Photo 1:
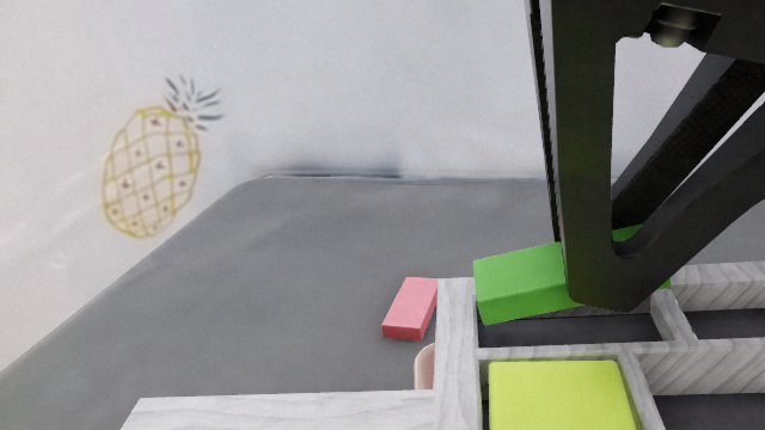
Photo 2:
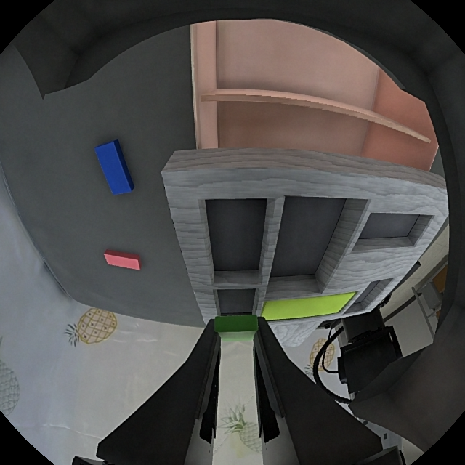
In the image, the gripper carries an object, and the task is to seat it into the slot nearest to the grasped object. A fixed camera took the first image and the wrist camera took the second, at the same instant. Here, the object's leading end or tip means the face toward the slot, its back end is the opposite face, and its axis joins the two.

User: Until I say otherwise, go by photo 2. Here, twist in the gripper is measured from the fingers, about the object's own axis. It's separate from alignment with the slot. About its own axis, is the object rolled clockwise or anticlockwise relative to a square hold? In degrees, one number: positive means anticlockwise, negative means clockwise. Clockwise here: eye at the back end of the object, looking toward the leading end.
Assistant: 2
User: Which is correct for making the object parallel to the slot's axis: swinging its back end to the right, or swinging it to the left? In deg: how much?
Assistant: 1° left
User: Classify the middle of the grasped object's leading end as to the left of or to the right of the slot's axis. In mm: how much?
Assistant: 0 mm
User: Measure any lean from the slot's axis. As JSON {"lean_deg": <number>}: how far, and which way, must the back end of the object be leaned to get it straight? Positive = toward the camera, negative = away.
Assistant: {"lean_deg": 10}
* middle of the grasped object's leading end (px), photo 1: (567, 285)
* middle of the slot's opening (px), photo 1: (567, 315)
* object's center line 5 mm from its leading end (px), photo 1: (564, 268)
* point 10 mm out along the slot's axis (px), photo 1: (567, 282)
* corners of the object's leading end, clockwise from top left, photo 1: (478, 283), (647, 246), (672, 288), (483, 327)
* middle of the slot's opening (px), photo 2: (236, 309)
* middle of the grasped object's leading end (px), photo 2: (236, 324)
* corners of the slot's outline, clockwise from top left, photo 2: (213, 289), (260, 288), (253, 323), (219, 324)
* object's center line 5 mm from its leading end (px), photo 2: (237, 332)
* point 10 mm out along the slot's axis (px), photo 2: (237, 326)
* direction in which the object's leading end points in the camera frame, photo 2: [-0.03, -0.80, 0.60]
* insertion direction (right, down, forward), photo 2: [-0.01, -0.68, 0.73]
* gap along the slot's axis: 9 mm
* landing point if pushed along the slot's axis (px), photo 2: (236, 309)
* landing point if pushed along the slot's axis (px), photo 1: (567, 315)
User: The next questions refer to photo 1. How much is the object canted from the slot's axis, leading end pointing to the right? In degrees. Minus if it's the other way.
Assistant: 10
